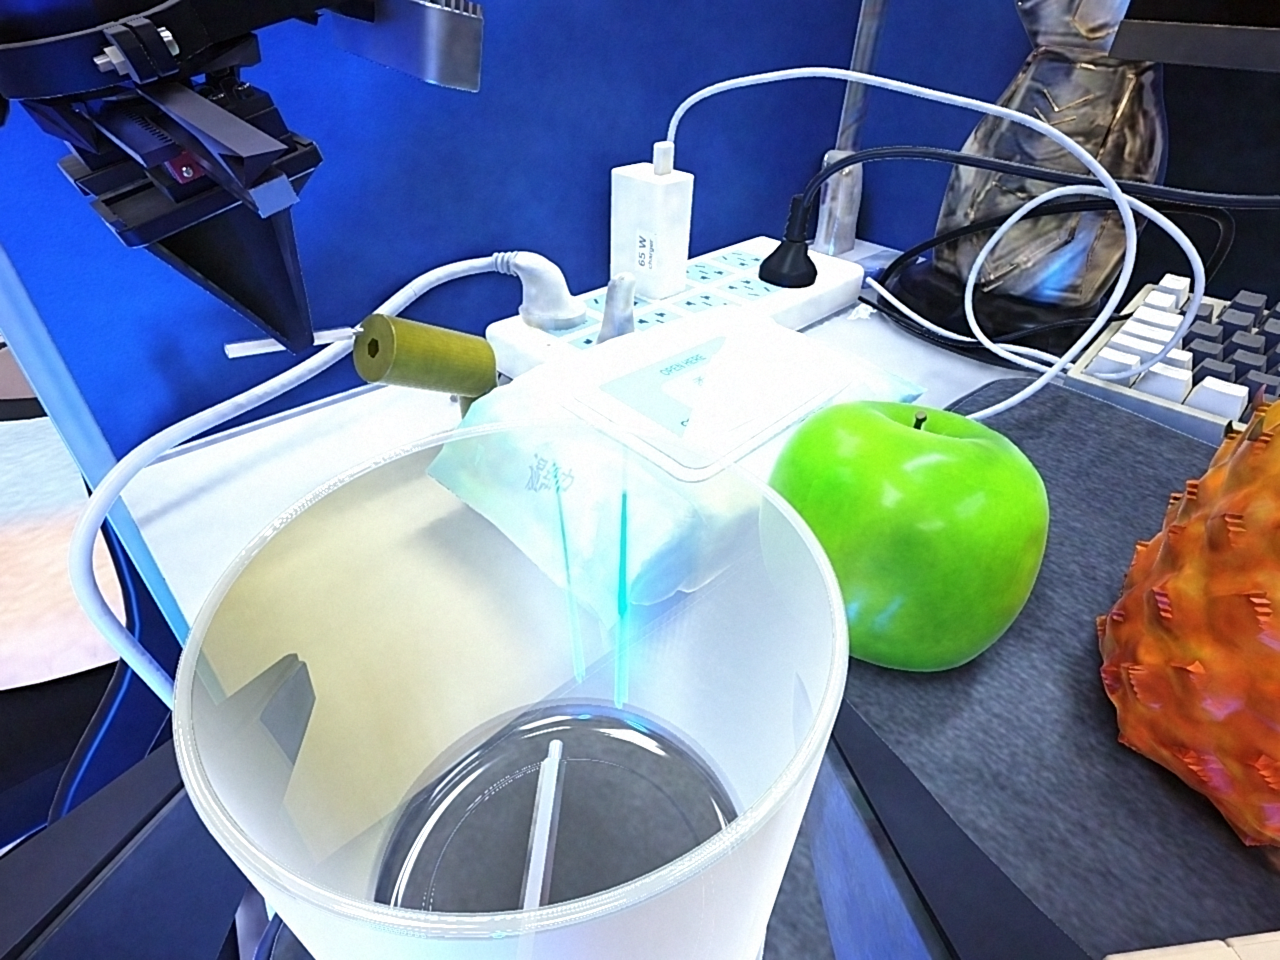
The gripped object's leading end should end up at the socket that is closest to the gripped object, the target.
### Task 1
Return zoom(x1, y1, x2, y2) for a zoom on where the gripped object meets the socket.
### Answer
zoom(290, 250, 410, 370)
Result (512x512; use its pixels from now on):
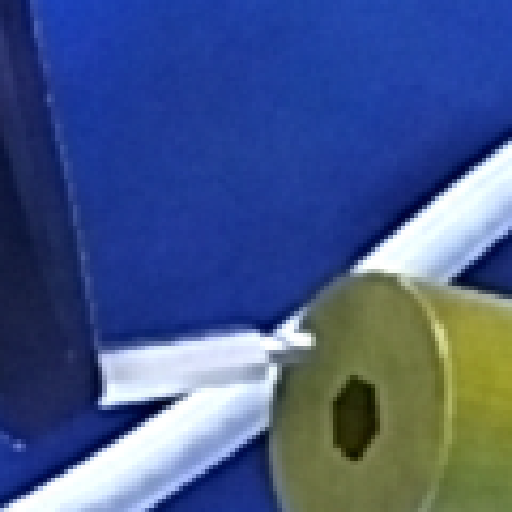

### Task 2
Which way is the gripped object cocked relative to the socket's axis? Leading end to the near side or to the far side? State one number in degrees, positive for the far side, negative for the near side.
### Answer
-13

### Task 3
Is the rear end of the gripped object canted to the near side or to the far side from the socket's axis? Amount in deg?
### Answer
Far side, 13°

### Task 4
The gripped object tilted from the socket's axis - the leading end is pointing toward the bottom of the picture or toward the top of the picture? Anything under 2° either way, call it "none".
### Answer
Up

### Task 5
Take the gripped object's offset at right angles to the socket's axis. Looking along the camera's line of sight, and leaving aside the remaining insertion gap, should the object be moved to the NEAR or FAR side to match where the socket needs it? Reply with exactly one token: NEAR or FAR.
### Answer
NEAR

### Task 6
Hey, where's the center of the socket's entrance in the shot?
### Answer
[354, 418]

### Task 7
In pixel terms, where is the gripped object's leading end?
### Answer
[310, 344]

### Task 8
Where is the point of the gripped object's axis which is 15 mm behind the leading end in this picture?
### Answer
[151, 367]

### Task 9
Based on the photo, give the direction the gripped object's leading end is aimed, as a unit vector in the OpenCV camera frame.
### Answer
[0.75, -0.28, 0.60]

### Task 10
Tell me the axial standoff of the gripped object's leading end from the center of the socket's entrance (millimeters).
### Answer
3 mm

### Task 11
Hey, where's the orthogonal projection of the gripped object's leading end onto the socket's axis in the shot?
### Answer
[329, 413]

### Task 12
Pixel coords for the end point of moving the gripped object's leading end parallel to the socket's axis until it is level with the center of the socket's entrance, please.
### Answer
[336, 350]
